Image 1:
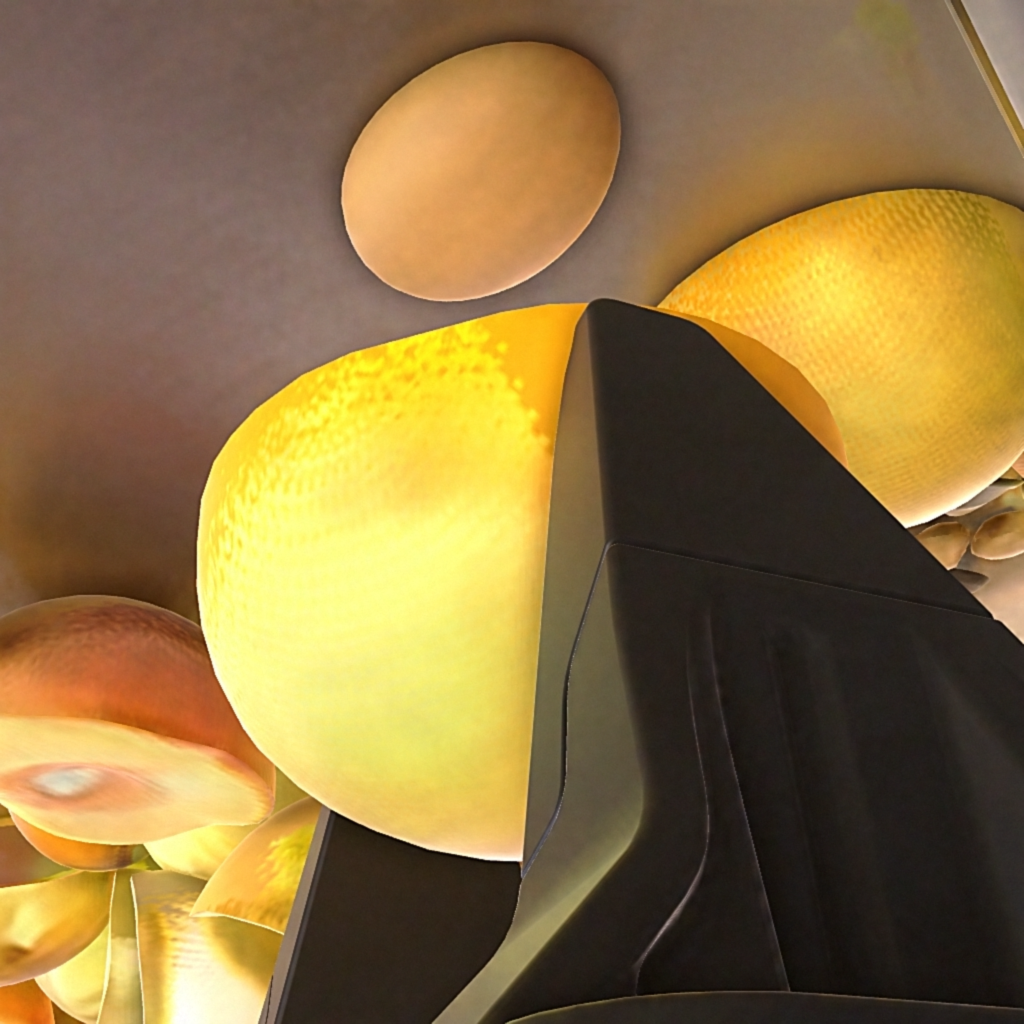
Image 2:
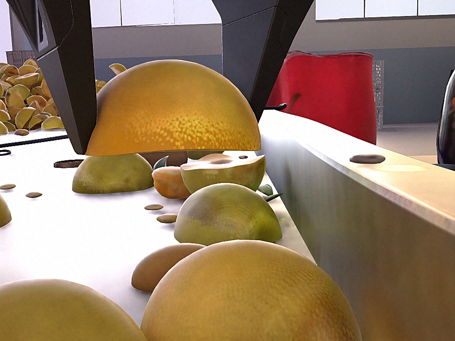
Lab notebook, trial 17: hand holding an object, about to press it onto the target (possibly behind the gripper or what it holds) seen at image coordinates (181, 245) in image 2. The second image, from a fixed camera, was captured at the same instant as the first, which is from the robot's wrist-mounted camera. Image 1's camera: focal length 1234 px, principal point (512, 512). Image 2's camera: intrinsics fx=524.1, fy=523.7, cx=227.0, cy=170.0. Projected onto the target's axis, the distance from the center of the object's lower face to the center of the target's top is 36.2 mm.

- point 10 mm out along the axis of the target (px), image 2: (180, 220)
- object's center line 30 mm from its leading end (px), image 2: (170, 69)
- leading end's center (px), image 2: (171, 152)
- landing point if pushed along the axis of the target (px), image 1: (496, 271)
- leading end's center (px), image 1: (526, 527)
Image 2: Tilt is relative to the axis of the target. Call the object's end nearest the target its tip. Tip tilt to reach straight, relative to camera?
3.6° away from the camera.
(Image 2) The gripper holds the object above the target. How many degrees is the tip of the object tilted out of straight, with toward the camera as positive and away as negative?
+3.6°
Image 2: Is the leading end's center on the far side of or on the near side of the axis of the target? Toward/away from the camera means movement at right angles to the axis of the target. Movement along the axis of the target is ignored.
near side
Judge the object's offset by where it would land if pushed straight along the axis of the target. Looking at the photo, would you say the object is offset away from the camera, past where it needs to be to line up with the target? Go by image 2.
No
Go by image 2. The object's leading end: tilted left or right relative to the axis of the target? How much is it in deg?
left, 2.0°
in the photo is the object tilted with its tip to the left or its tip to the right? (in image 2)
left
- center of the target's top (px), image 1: (487, 246)
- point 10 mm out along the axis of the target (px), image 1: (494, 310)
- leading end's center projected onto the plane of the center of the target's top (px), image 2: (176, 248)
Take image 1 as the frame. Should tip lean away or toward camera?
toward
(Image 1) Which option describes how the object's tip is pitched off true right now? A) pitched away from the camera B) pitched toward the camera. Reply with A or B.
A
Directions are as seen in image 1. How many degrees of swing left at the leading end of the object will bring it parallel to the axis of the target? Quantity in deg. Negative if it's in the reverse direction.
0.6
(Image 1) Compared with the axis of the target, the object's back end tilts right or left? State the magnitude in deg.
left, 0.6°
